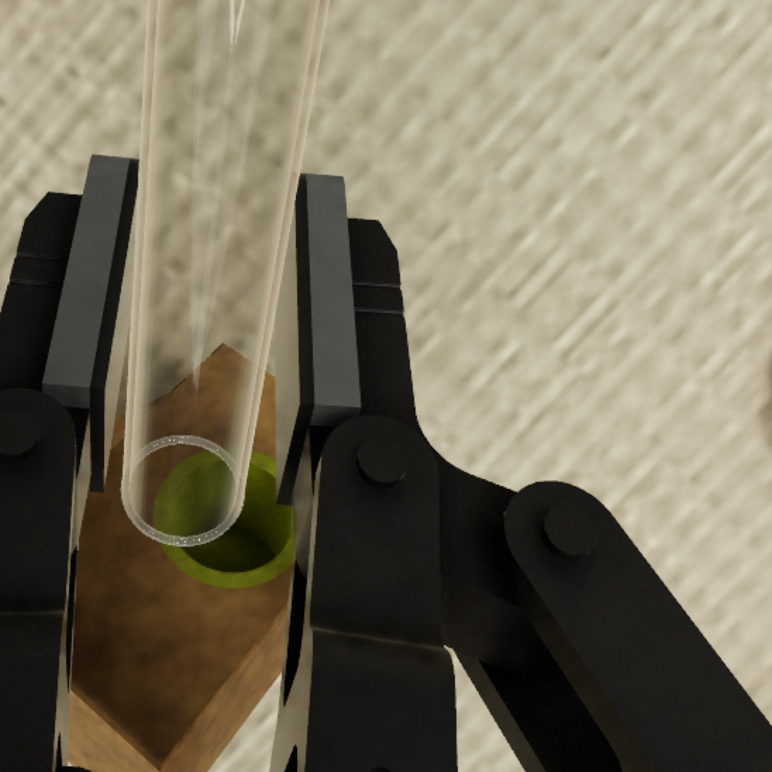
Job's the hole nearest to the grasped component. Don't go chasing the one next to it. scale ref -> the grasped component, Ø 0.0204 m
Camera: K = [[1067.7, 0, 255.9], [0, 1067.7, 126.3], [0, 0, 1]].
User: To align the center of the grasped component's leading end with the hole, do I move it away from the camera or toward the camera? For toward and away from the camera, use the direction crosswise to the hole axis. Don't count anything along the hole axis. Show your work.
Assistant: Leading end at (183,490), hole at (231,513)
Gap along the axis ≈ 8.2 mm
Pushed straight in, it lands at (180,518)
Its miss has a component of 9.8 px toward the camera
Scale that way ≈ 5.32 px/mm
Offset = 9.8 / 5.32 = 1.8 mm
=> away
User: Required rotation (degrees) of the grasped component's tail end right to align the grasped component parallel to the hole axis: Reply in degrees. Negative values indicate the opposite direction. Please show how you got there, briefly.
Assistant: Leading end at (183,490)
50 mm back along its center line: (206,278)
If it were straight, that would be at (199,280)
The difference has a component of 6.8 px right
At about 7.35 px/mm, that's 6.8 / 7.35 = 0.9 mm
Its tail end leans asin(0.9 / 50) = 1° that way, so its leading end points left
=> -1
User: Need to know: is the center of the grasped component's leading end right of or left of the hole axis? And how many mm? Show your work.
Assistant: Leading end at (183,490), hole at (231,513)
Gap along the axis ≈ 8.2 mm
Pushed straight in, it lands at (180,518)
Its miss has a component of 50.0 px left
Scale that way ≈ 5.87 px/mm
Offset = 50.0 / 5.87 = 8.5 mm
=> left, 8.5 mm
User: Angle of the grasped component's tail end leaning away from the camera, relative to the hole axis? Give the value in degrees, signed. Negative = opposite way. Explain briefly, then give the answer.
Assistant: If it were straight, the grasped component would be seen about 33° from end-on
It's seen about 33° from end-on
Its tail end leans 33 - 33 = 0°
=> 0
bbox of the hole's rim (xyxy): [169, 459, 293, 572]
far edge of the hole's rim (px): (236,460)
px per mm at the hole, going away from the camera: 5.3
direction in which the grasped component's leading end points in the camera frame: [-0.11, 0.79, 0.61]
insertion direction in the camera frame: [-0.09, 0.78, 0.62]
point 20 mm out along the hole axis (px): (240,443)
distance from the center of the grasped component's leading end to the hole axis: 8.7 mm
